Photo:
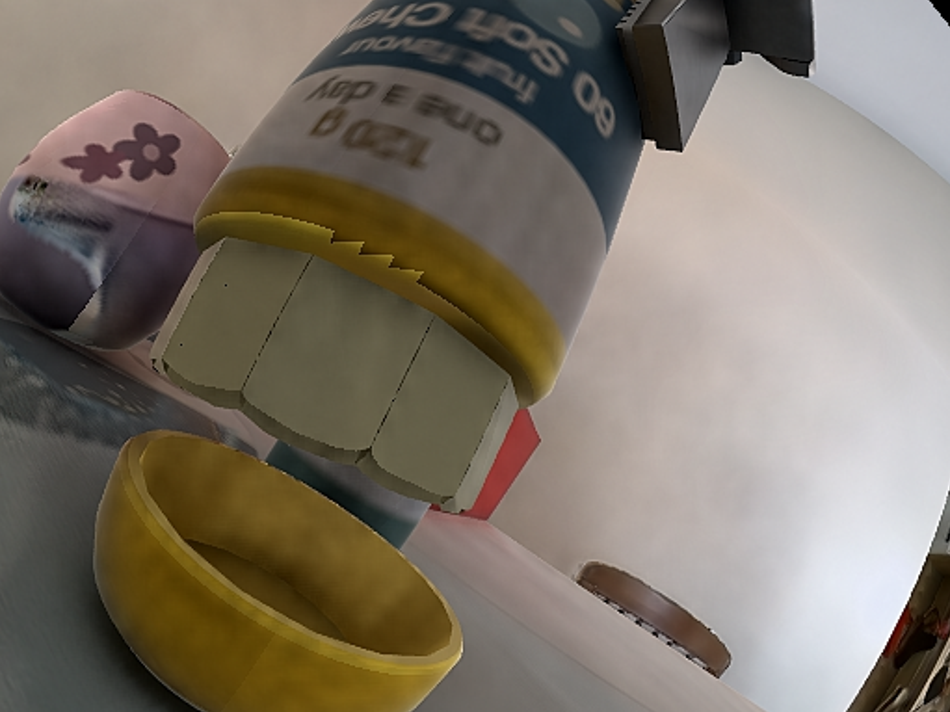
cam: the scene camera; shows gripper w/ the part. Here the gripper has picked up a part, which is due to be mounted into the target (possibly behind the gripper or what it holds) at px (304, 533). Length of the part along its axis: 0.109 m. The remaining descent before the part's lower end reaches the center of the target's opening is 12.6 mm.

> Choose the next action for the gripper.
Swing the part's top 7° right and 6° toward the camera, pivoting on its leading end. Move the part 7.7 mm right and 1.1 mm toward the camera. Then push it straight in.
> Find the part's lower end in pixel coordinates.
(305, 440)
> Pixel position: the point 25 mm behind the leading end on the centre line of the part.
(375, 299)
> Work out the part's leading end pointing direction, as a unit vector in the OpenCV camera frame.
[-0.43, 0.90, -0.05]
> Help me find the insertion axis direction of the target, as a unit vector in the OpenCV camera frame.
[-0.55, 0.84, 0.04]
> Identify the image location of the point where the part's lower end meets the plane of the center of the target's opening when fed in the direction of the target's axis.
(264, 505)
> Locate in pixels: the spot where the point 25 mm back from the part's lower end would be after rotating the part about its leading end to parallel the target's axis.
(393, 305)
